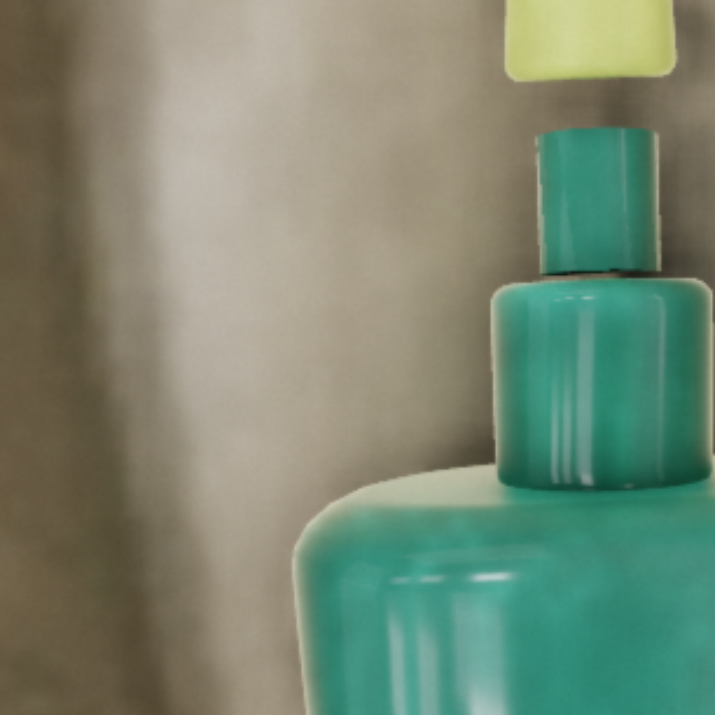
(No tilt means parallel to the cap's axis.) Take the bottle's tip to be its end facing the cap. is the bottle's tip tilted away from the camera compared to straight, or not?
yes

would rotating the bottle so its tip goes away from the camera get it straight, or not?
no

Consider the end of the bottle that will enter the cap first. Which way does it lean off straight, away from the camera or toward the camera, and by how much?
Away from the camera, 11°
